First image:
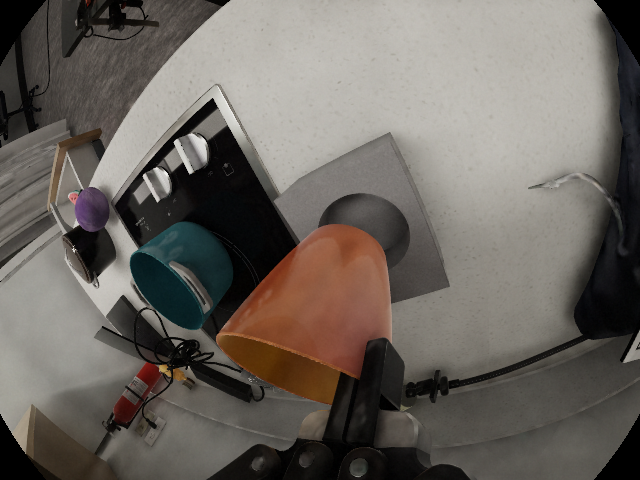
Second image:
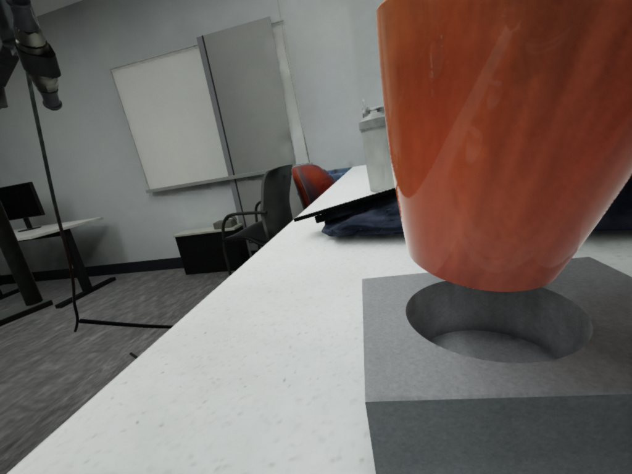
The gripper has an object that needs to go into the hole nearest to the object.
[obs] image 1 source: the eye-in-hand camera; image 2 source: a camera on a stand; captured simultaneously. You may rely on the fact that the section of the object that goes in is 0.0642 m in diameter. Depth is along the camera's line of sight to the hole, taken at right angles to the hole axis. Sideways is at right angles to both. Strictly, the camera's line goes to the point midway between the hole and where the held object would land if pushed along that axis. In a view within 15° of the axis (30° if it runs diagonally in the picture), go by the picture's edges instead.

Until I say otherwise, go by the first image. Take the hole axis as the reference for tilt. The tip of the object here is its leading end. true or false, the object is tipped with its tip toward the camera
true
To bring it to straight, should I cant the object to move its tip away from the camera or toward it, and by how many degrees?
Tip away from the camera, 12°
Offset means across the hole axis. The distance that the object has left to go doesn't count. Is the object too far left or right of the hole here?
left
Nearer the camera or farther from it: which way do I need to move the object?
Farther from it.
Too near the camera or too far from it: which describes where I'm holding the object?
Too near the camera.
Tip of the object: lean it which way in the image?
Left
